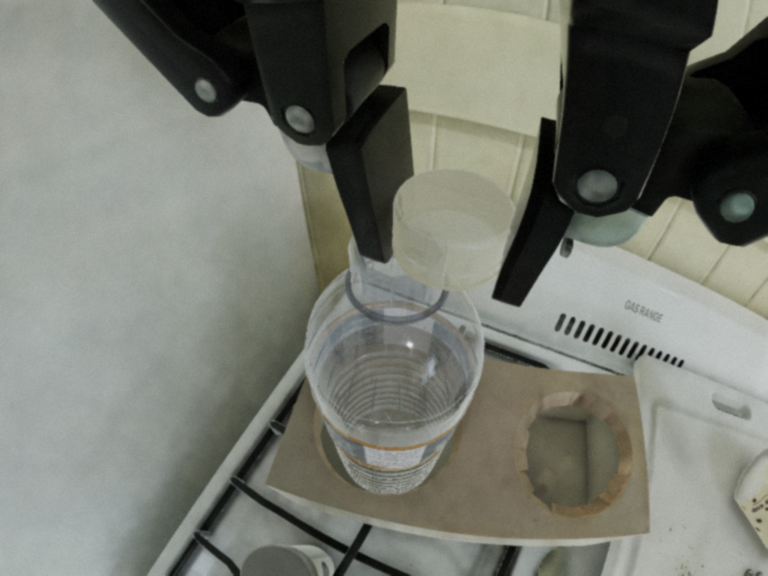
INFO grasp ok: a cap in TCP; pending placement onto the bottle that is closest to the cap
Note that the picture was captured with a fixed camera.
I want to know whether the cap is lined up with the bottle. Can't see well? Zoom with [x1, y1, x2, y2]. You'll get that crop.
[310, 20, 660, 370]
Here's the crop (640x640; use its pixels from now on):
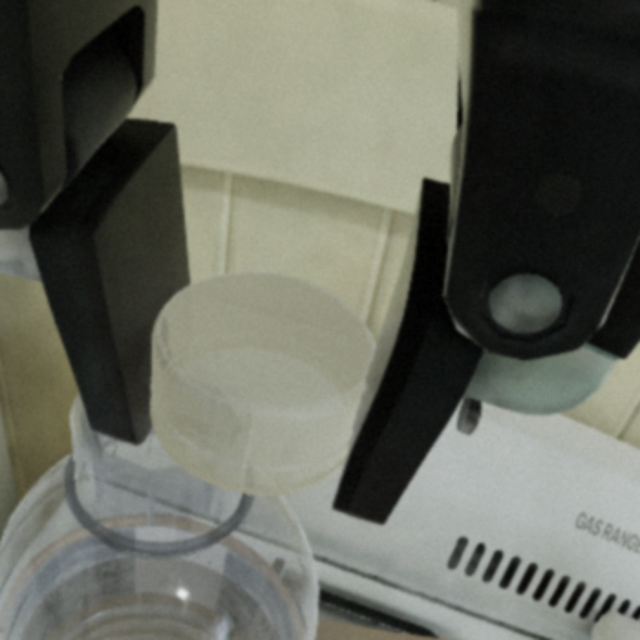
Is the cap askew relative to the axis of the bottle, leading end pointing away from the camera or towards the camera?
Away
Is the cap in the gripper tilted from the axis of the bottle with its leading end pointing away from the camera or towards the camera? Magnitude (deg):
Away, 6.8°
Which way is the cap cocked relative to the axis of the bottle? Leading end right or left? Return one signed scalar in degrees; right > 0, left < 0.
1.3
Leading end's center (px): (256, 409)
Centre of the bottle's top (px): (161, 420)
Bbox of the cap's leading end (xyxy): [150, 341, 359, 496]
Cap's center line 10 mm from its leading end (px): (264, 352)
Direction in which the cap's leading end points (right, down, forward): [0.04, 0.59, 0.81]
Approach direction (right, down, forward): [0.00, 0.68, 0.74]
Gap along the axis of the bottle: 4 mm
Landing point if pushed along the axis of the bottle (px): (252, 430)
